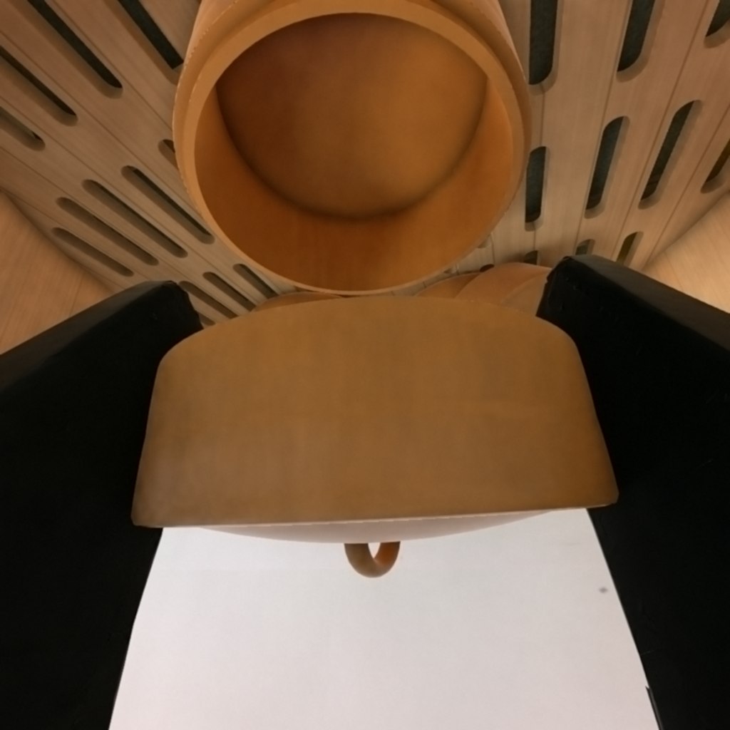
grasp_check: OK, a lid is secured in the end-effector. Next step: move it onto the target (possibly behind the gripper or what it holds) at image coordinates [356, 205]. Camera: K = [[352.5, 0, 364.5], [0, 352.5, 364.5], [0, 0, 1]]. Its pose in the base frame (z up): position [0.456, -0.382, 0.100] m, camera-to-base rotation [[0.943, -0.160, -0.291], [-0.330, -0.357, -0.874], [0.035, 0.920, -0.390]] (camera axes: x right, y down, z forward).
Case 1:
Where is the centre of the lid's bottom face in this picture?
(368,396)

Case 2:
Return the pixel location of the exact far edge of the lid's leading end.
(369,430)

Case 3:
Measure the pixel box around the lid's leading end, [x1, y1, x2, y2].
[157, 295, 577, 431]

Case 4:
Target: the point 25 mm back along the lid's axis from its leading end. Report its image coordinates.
(376,566)

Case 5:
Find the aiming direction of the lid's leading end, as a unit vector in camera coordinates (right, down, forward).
[-0.04, -0.93, 0.36]

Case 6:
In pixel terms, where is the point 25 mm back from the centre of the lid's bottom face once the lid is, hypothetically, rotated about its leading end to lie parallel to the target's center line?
(375,567)

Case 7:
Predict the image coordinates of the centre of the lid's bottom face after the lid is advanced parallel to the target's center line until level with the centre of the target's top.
(361,234)

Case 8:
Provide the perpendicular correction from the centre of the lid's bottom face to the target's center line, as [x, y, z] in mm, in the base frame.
[1.5, 7.3, 0.0]

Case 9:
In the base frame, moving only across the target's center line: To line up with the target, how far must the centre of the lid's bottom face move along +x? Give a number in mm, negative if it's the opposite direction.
1.5

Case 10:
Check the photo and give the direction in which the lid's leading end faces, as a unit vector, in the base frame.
[0.00, 0.03, -1.00]

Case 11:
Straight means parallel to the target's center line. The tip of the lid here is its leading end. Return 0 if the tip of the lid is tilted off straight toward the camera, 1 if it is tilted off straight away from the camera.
0

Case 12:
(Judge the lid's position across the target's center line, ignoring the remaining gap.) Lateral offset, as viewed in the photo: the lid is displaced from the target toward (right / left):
Right

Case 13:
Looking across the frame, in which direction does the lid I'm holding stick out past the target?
To the right.

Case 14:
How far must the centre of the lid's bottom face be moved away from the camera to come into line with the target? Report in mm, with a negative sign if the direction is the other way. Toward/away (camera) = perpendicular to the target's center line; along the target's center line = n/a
-7.4
